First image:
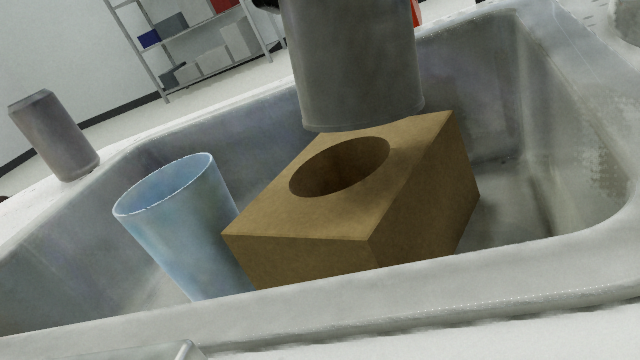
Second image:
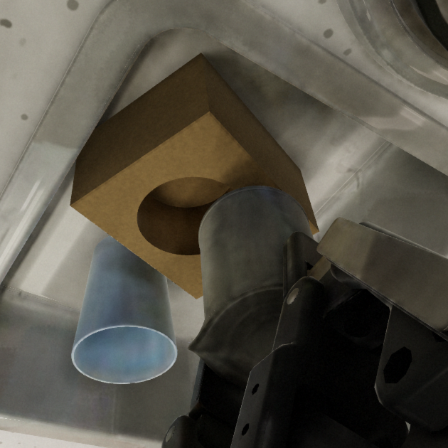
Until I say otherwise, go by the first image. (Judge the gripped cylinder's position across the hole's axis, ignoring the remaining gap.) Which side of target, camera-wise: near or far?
Near.

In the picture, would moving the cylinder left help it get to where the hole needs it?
Yes

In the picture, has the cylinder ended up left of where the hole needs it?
No

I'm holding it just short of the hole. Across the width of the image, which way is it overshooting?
To the right.

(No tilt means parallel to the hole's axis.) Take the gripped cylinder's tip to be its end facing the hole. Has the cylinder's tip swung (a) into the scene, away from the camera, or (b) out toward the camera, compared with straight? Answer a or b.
b

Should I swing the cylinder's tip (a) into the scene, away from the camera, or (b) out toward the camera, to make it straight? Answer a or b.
a

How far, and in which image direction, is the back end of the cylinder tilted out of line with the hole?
12.6° to the right
